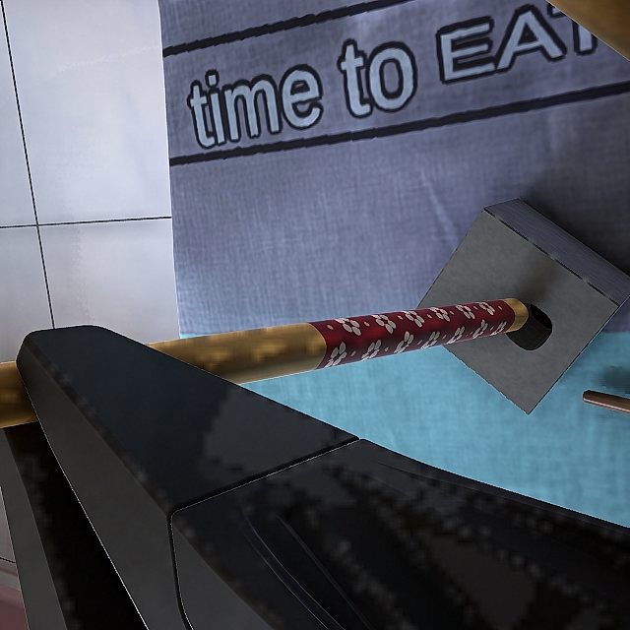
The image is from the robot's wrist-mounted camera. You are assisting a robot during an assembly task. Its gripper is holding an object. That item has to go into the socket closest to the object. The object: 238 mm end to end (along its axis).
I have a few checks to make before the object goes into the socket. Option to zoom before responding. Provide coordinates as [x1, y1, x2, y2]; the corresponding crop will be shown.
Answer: [440, 250, 570, 380]
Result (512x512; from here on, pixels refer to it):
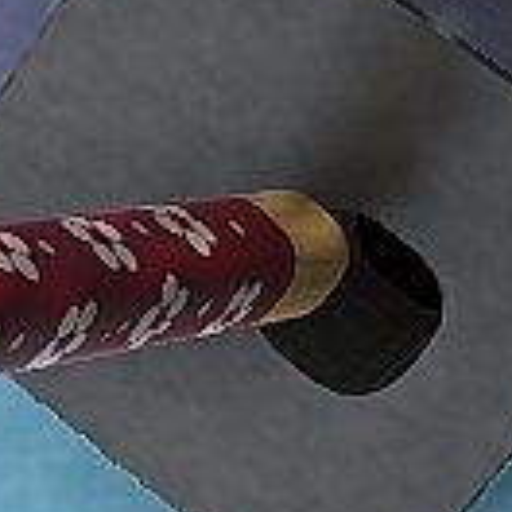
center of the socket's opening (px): [346, 303]
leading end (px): [295, 252]
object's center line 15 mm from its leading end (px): [193, 268]
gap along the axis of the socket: 3.2 mm
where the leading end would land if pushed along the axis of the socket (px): [309, 242]
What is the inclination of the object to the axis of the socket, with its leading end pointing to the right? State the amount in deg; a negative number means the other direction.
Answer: 8
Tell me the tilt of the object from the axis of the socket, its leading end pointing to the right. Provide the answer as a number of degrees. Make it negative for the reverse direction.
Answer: 8
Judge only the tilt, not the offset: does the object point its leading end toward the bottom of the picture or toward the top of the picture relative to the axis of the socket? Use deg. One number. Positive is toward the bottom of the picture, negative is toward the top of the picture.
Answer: 7
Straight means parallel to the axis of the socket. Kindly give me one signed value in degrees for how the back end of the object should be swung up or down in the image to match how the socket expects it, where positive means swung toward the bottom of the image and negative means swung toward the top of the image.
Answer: +7°
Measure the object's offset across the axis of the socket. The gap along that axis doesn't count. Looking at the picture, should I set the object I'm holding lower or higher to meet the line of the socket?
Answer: lower
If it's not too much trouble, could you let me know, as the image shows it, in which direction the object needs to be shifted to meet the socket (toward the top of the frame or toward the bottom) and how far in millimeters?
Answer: Toward the bottom of the frame, 3.8 mm
